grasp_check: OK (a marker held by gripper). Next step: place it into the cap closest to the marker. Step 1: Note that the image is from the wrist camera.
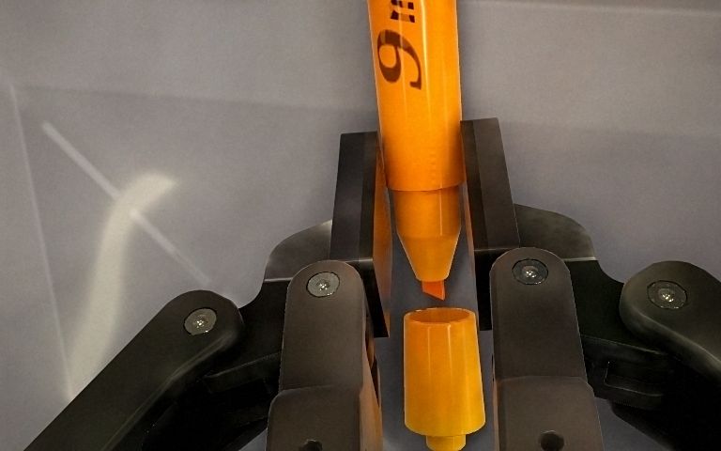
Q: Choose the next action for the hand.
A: Swing the marker's back end 9° to the far side, pivoting on its leading end. Shift the marker 1.9 mm to the far side. Then slide it straight in.
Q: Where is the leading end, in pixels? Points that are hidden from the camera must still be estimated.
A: (436, 298)
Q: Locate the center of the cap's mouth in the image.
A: (439, 315)
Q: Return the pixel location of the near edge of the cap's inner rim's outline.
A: (439, 322)
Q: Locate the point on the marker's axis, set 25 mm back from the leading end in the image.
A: (428, 188)
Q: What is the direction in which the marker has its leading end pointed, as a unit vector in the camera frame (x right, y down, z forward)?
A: [0.10, 0.96, 0.25]
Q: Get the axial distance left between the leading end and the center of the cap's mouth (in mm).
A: 4.2
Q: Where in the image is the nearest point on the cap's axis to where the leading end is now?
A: (438, 296)
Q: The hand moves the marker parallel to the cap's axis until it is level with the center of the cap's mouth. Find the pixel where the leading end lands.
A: (437, 317)
